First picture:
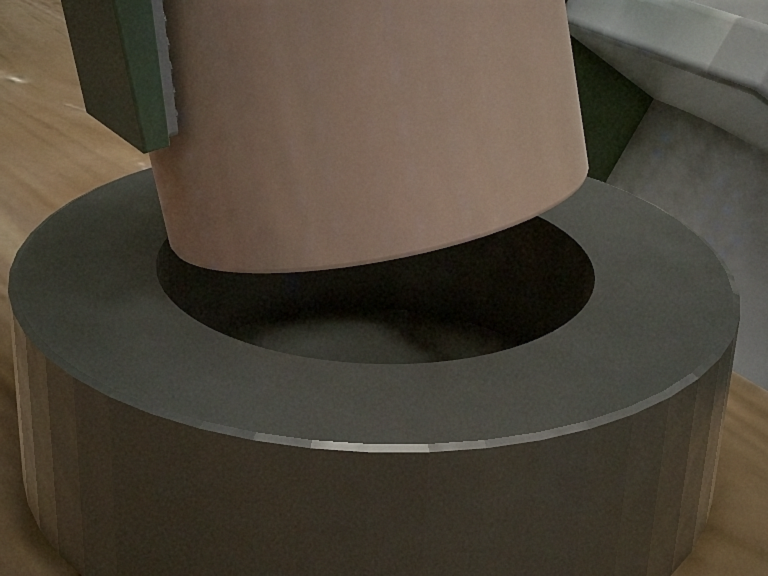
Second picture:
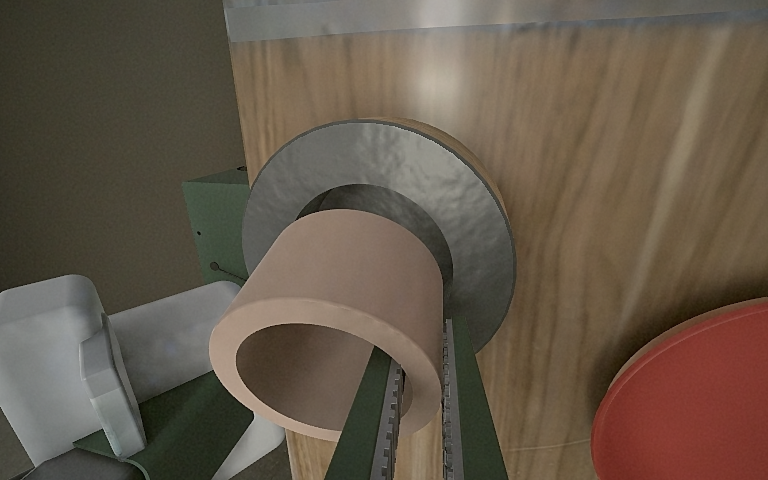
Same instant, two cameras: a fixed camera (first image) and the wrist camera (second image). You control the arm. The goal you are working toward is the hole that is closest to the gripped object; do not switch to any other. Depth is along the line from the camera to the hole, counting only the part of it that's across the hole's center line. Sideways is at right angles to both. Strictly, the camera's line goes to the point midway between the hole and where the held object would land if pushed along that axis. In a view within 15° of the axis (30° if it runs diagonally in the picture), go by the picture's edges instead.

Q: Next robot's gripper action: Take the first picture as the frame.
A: Tilt the gripped object's rear end 12° right and 8° closer to the camera, pivoting on its leading end. Move the gripped object 3.7 mm closer to the camera. Then push it straight in.
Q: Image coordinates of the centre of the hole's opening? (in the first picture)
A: (376, 260)
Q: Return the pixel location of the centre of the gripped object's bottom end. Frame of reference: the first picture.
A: (378, 202)
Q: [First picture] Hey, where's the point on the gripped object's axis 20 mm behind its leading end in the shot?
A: (358, 98)
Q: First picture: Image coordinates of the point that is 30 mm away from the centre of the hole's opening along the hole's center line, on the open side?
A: (381, 108)
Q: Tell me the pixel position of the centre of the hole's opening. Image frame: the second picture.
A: (365, 269)
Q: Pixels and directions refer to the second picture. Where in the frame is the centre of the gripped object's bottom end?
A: (354, 284)
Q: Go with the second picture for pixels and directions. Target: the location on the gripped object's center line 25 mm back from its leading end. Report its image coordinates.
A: (341, 327)
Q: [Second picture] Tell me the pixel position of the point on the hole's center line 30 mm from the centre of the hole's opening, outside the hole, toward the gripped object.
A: (343, 301)
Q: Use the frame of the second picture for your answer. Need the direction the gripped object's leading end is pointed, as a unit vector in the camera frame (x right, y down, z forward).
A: [0.14, -0.57, 0.81]
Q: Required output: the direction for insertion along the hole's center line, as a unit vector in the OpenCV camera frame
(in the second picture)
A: [0.25, -0.36, 0.90]
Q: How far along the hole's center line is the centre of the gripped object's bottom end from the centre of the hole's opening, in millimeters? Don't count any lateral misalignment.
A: 10.3 mm
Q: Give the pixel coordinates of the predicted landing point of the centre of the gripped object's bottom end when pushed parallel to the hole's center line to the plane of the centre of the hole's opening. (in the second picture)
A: (361, 274)
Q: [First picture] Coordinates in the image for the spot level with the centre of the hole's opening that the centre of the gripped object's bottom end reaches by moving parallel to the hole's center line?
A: (376, 252)
